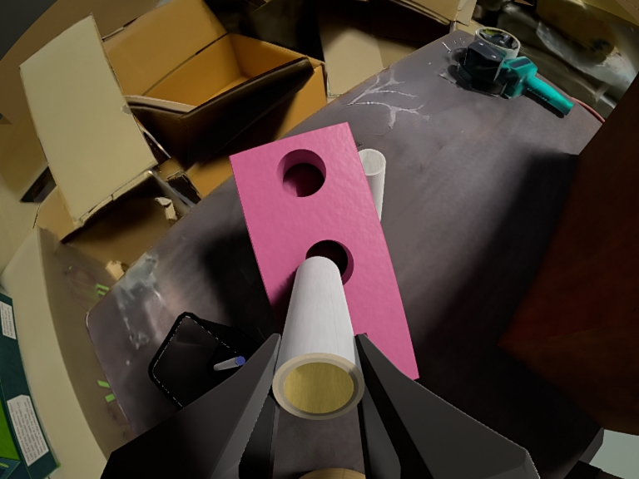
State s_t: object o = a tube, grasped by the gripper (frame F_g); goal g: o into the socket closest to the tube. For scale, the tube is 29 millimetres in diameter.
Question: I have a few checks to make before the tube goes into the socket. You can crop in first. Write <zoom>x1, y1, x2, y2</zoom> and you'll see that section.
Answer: <zoom>250, 180, 430, 360</zoom>
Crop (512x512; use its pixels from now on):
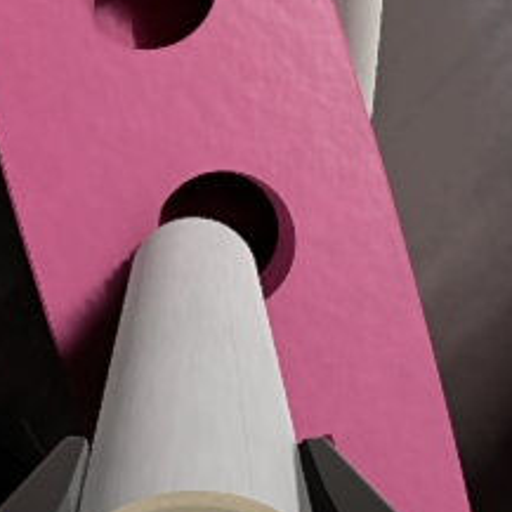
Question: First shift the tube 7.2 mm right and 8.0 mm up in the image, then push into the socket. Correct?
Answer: Not yet. Tilt the tube's tail end 12° up in the image, pivoting on its leading end. Then make that move, and push it straight in.
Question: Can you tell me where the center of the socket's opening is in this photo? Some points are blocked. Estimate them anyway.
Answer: (224, 242)
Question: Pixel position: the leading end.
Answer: (193, 278)
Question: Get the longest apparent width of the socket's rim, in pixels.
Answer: 144 px
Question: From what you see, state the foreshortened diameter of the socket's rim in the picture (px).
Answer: 142 px
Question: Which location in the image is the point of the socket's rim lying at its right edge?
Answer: (296, 242)
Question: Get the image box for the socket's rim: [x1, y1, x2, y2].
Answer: [152, 170, 295, 313]
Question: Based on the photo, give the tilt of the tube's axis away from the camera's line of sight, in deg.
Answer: 19°
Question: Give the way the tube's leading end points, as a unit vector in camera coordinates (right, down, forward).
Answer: [-0.01, -0.20, 0.98]
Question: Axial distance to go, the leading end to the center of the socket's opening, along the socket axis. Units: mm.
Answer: Unclear when looking along the axis: about 0 to 13 mm. A side view would help.
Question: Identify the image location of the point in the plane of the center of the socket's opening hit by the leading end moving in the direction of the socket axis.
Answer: (193, 276)
